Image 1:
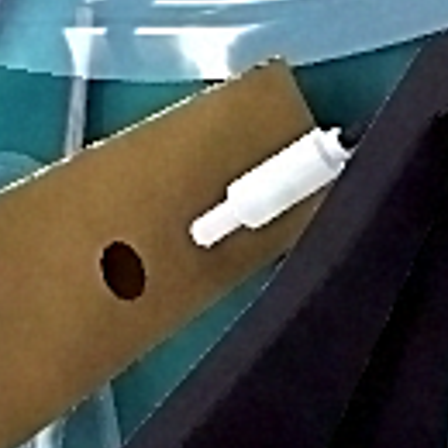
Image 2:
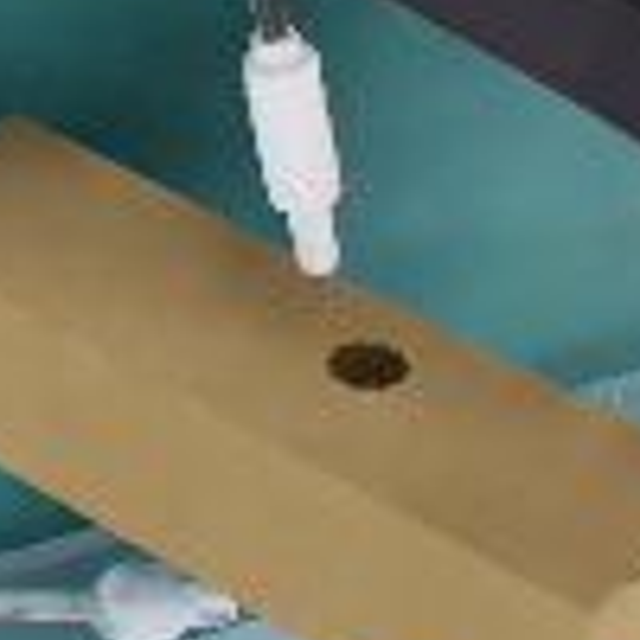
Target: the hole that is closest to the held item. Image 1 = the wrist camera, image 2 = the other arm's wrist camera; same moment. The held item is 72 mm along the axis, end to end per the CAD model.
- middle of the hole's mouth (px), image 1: (123, 271)
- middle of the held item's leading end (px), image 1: (198, 235)
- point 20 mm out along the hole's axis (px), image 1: (258, 215)
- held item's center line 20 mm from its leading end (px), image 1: (337, 145)
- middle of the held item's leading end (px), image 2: (319, 266)
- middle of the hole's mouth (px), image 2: (367, 365)
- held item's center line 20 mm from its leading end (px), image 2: (276, 45)
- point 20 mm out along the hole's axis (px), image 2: (388, 152)
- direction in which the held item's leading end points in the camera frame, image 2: [0.13, 0.76, 0.64]
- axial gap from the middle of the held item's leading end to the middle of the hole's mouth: 6.9 mm
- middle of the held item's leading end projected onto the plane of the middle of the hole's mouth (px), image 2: (314, 336)
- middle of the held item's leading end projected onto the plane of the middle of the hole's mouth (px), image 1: (154, 253)

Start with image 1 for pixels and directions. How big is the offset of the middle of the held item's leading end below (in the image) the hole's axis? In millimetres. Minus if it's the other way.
-0.5

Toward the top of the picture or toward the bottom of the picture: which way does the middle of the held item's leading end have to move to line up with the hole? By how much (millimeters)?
down, 0.5 mm

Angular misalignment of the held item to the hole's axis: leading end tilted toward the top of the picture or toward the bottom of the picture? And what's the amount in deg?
down, 9 degrees

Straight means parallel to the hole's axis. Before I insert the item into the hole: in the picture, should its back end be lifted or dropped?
Dropped

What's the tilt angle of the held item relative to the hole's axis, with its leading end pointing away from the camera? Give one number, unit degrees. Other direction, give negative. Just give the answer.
-10

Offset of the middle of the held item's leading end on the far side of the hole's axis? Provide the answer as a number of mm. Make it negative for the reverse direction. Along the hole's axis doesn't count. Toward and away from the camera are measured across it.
5.9
